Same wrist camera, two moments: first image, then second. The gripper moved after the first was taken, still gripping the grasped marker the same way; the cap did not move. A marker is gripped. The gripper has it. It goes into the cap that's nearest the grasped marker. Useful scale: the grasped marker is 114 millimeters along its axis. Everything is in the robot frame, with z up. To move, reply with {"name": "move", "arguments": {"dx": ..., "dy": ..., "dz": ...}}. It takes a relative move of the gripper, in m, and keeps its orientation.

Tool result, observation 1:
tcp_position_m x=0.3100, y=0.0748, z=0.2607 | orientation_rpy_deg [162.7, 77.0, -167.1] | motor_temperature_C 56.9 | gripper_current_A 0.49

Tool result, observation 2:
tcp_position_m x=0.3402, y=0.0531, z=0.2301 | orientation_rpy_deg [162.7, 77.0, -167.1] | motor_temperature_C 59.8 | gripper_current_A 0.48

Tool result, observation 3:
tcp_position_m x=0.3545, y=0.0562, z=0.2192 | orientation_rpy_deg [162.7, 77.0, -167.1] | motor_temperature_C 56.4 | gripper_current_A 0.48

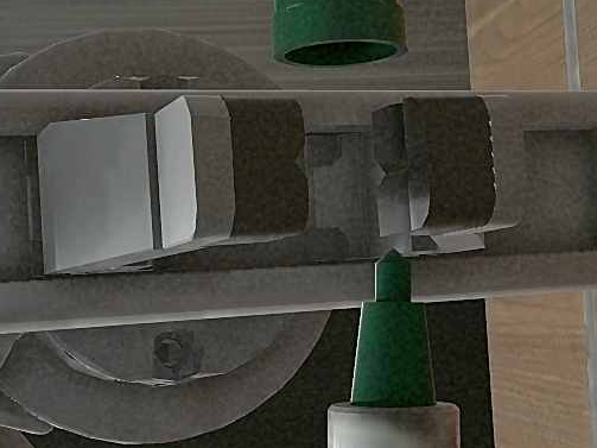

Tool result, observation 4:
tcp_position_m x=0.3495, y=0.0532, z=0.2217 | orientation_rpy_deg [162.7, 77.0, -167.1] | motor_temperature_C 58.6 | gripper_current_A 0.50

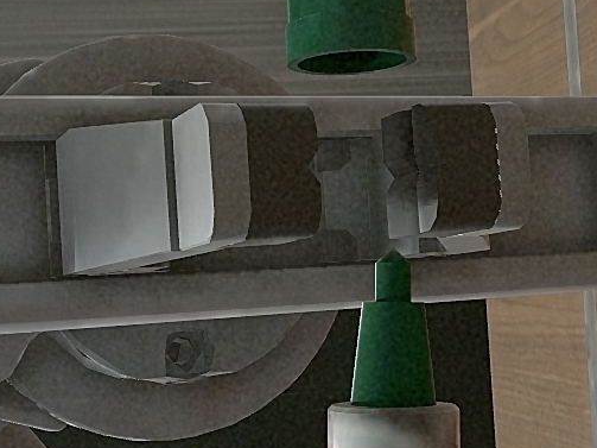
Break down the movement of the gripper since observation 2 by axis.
x=0.0093, y=0.0001, z=-0.0084
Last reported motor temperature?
58.6 C
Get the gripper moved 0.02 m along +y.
{"name": "move", "arguments": {"dx": 0.0000, "dy": 0.0200, "dz": 0.0000}}
